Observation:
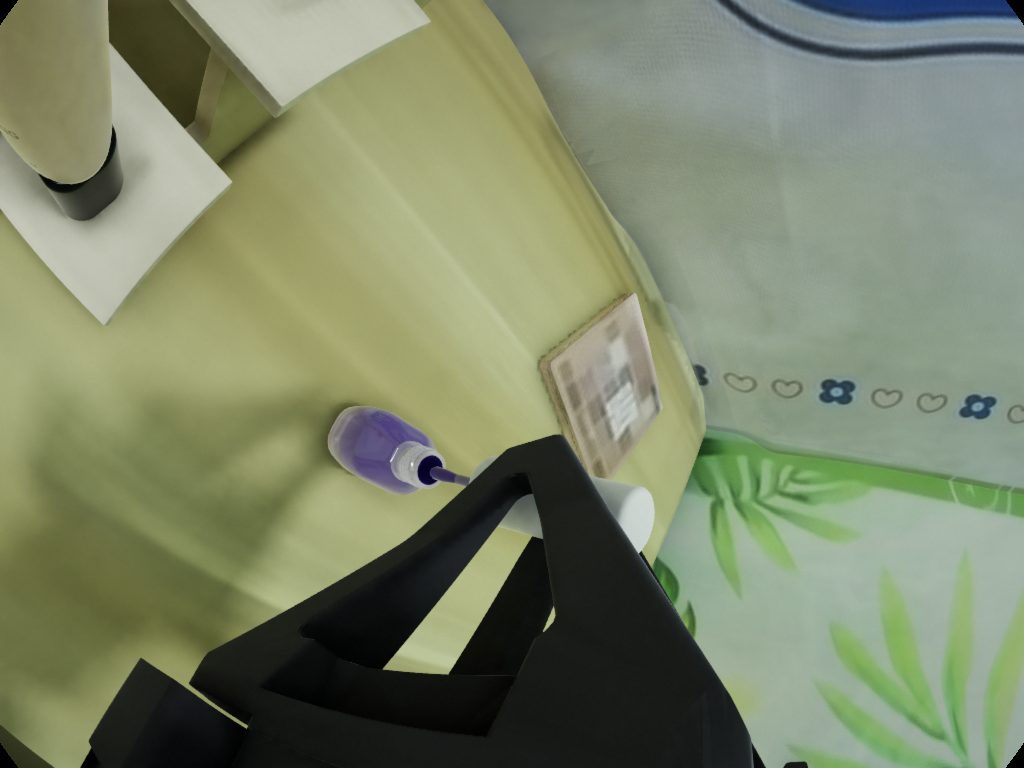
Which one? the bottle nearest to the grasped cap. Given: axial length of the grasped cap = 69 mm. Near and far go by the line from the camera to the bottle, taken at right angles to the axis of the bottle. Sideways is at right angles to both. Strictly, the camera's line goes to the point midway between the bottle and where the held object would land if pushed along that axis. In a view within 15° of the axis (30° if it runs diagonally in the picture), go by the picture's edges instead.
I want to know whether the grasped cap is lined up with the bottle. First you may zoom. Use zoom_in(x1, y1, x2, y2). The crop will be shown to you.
zoom_in(400, 430, 500, 530)
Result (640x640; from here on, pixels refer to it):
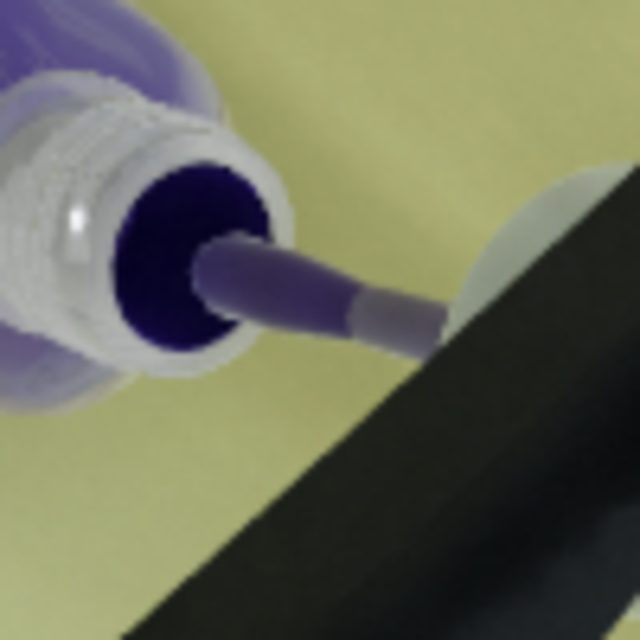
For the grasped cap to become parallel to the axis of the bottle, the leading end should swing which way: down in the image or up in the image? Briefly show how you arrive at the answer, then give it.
Leading end at (216, 270)
10 mm back along its center line: (340, 306)
If it were straight, that would be at (342, 322)
The difference has a component of 13.6 px up in the image
At about 22.6 px/mm, that's 13.6 / 22.6 = 0.6 mm
Its tail end leans asin(0.6 / 10) = 3° that way, so its leading end points down in the image
Answer: up
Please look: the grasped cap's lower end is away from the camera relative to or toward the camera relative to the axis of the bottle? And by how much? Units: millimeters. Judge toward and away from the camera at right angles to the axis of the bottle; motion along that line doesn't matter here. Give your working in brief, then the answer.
Leading end at (216, 270), bottle at (195, 258)
Gap along the axis ≈ 2.1 mm
Pushed straight in, it lands at (191, 260)
Its miss has a component of 3.0 px toward the camera
Scale that way ≈ 17.06 px/mm
Offset = 3.0 / 17.06 = 0.2 mm
Answer: toward, 0.2 mm
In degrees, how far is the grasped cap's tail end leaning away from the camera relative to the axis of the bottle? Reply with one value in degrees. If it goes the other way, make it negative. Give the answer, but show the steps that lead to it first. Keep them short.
If it were straight, the grasped cap would be seen about 37° from end-on
It's seen about 34° from end-on
Its tail end leans 37 - 34 = 3° toward the camera, so its leading end points away from the camera
Answer: -3
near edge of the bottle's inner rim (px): (122, 228)
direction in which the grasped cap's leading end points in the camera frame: [-0.68, 0.00, 0.73]
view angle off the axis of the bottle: 36°
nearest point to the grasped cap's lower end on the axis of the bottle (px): (220, 268)
